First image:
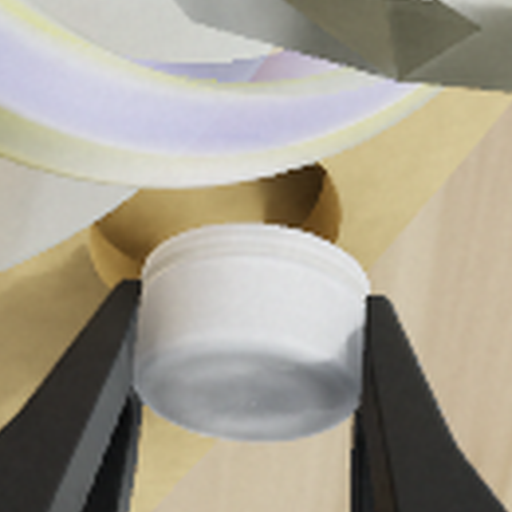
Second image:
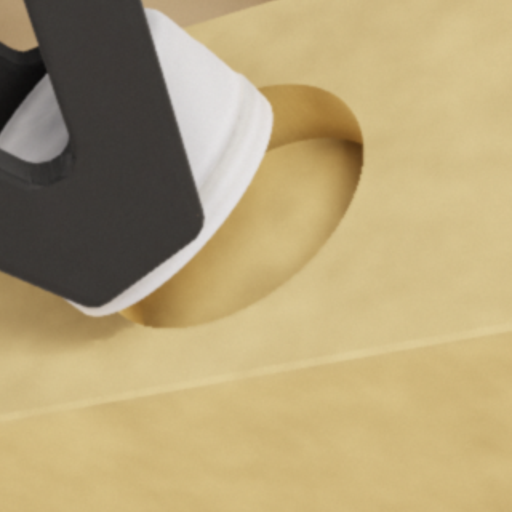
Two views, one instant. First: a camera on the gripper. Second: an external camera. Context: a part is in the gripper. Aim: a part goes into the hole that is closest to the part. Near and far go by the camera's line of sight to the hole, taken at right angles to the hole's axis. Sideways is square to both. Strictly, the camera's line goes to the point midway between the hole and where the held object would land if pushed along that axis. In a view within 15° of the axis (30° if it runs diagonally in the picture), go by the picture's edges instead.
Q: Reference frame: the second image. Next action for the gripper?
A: Tilt the part's rear end 8 deg right and 15 deg towards the camera, pivoting on its leading end. Shift the part 4.6 mm right and 3.3 mm away from the camera. Then slide it straight in.
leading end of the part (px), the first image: (255, 290)
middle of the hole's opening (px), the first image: (216, 233)
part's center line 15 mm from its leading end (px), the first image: (246, 391)
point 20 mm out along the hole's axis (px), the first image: (241, 348)
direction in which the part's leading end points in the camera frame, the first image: [0.06, -0.75, 0.66]
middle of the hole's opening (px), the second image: (225, 201)
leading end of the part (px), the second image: (170, 202)
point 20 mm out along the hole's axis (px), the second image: (127, 82)
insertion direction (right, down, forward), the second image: [0.53, 0.62, 0.58]
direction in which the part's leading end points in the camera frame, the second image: [0.71, 0.61, 0.34]
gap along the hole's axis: 7.1 mm
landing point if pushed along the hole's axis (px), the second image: (205, 242)
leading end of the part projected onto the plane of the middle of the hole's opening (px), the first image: (246, 252)
